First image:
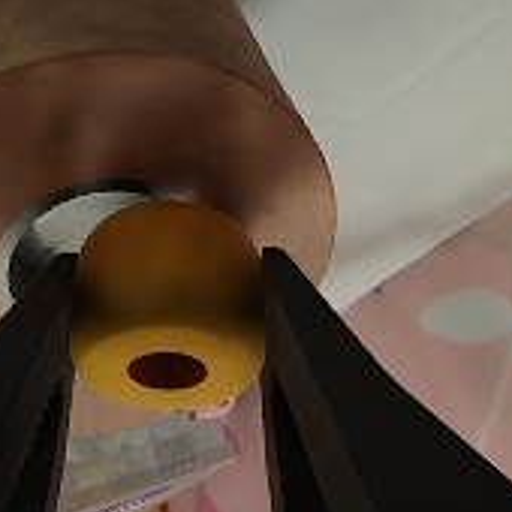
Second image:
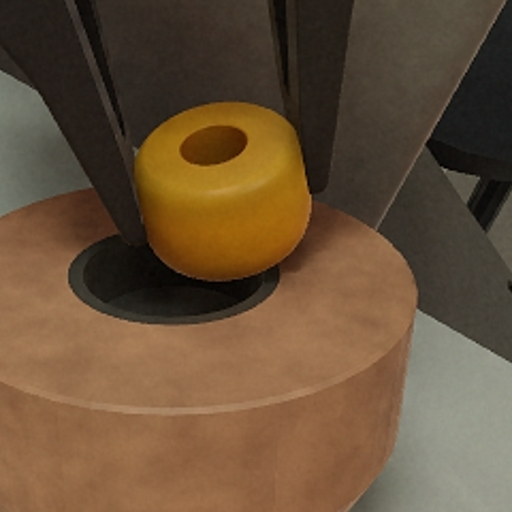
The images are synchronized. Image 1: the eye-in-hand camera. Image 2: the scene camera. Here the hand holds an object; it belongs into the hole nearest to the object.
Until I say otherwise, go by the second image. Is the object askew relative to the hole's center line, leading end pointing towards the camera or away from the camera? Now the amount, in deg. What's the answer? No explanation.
Away, 14°
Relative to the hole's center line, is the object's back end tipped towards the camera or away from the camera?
Towards
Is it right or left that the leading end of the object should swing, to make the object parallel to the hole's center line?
Left
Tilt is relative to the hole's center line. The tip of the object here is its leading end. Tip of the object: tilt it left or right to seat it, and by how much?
Left by 10°
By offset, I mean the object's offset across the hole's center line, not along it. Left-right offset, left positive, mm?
-9.5 mm
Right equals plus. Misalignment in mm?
9.5 mm
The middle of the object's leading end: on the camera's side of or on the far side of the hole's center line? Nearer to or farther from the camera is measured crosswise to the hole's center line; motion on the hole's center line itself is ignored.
Far side
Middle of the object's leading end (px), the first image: [169, 245]
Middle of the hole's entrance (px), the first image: [103, 268]
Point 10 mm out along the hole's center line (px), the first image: [110, 321]
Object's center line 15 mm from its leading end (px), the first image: [167, 345]
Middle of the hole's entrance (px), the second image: [173, 271]
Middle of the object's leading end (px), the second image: [230, 234]
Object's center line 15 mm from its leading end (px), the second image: [216, 162]
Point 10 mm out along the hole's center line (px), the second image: [173, 215]
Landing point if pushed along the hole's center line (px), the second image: [230, 251]
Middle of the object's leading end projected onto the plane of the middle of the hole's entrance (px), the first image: [166, 229]
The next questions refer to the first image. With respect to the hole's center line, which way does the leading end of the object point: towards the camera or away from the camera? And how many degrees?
Towards, 12°
